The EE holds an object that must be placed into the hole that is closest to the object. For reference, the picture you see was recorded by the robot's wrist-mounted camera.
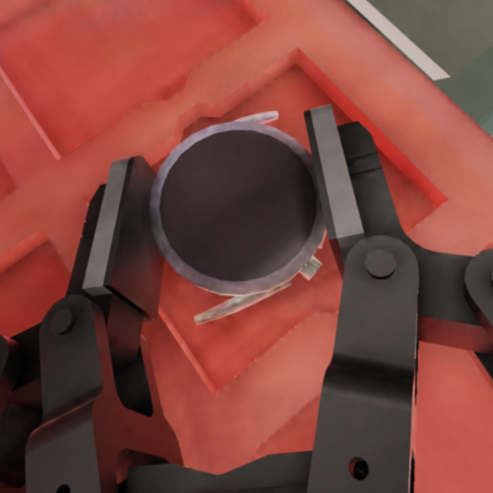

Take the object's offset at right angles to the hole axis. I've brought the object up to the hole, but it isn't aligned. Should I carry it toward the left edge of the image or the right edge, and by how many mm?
The right edge, 5.6 mm
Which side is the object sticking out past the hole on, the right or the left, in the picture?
left
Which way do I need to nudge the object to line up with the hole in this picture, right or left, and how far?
Right, 5.6 mm
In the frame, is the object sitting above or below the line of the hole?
Below
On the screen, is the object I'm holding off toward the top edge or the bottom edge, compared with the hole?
bottom
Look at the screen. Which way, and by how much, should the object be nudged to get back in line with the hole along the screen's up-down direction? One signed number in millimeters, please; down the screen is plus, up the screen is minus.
-8.7 mm
